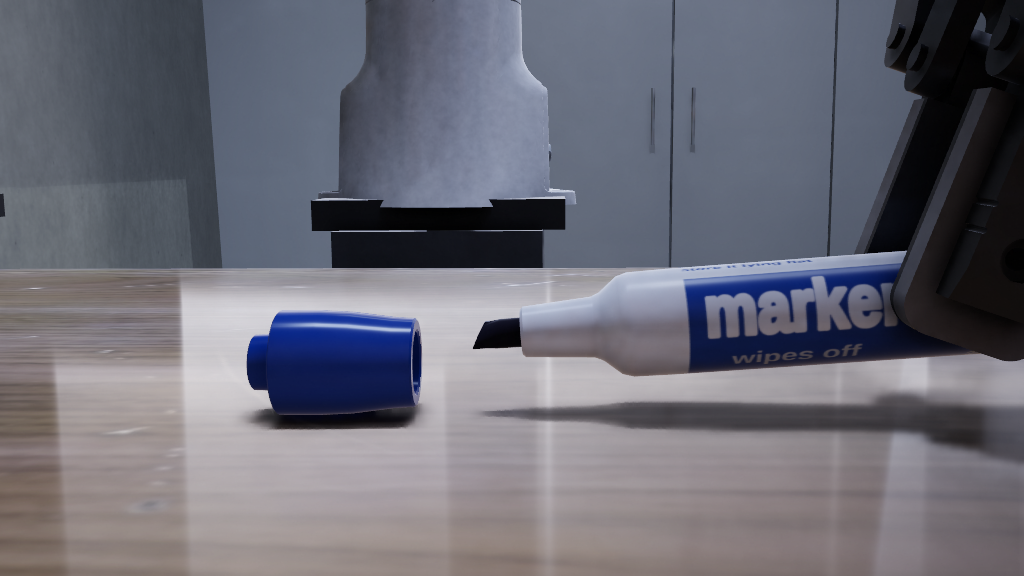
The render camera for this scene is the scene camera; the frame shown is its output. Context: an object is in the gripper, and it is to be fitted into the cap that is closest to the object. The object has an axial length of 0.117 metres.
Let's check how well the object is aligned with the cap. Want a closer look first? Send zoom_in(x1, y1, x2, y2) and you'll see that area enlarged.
zoom_in(350, 200, 650, 500)
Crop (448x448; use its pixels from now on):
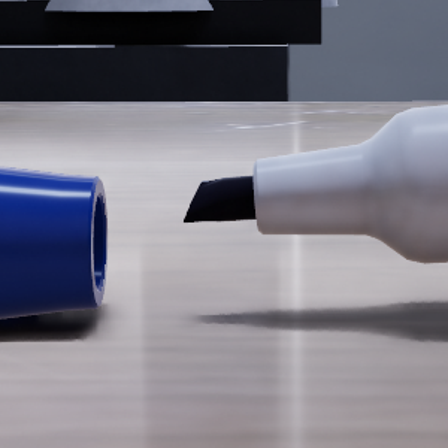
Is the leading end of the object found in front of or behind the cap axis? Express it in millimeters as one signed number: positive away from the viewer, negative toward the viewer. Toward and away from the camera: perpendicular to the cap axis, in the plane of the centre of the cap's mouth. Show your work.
Leading end at (182, 209), cap at (99, 242)
Gap along the axis ≈ 9.5 mm
Pushed straight in, it lands at (101, 209)
Its miss has a component of 1.2 px away from the viewer
Scale that way ≈ 1.14 px/mm
Offset = 1.2 / 1.14 = 1.1 mm
Answer: +1.1
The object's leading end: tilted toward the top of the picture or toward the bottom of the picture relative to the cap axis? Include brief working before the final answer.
Leading end at (182, 209)
20 mm back along its center line: (355, 197)
If it were straight, that would be at (355, 209)
The difference has a component of 11.9 px toward the top of the picture
At about 8.67 px/mm, that's 11.9 / 8.67 = 1.4 mm
Its back end leans asin(1.4 / 20) = 4° that way, so its leading end points toward the bottom of the picture
Answer: Down
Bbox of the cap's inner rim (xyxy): [93, 196, 105, 288]
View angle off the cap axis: 82°
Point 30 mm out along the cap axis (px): (360, 242)
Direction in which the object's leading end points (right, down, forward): [-1.00, 0.07, 0.07]
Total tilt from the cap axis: 5°
